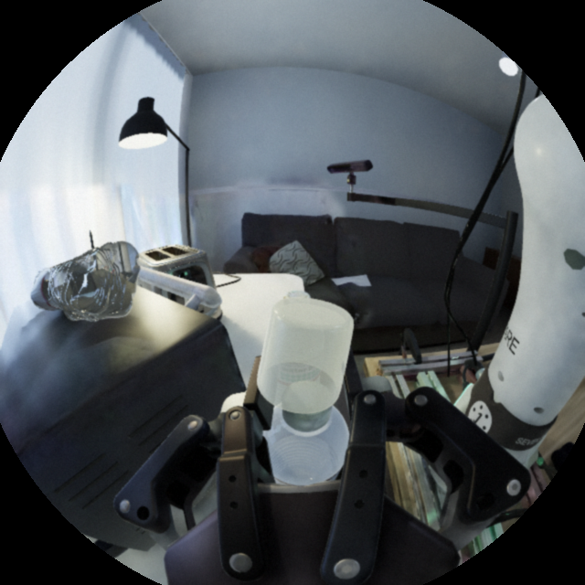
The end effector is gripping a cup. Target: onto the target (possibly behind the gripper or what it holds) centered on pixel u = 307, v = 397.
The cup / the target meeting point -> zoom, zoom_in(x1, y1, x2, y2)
zoom_in(190, 270, 380, 460)
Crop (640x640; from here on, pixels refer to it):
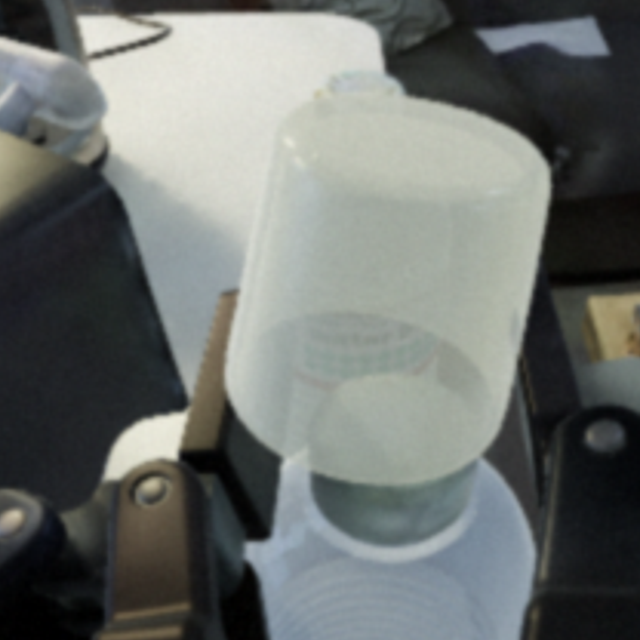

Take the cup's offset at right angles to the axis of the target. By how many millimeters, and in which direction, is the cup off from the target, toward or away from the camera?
2.8 mm toward the camera

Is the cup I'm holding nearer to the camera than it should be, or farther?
It's nearer than it should be.

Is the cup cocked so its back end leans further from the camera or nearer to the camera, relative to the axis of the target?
Further

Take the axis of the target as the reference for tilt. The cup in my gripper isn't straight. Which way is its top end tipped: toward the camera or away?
Away from the camera.

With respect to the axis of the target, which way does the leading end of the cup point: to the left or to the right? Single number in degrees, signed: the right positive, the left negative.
-8

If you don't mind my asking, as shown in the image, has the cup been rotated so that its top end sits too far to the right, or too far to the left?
Its top end sits 8° too far to the right.

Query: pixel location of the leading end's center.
[365, 385]

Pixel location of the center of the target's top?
[395, 428]

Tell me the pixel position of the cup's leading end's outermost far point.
[369, 310]

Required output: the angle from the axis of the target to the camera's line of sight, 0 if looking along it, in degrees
39

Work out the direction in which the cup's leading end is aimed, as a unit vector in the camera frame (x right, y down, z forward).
[-0.15, 0.95, 0.27]

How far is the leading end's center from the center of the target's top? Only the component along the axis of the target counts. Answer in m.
0.0130 m

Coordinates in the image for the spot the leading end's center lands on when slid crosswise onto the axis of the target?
[399, 373]

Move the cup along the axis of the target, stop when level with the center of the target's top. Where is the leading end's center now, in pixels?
[363, 440]
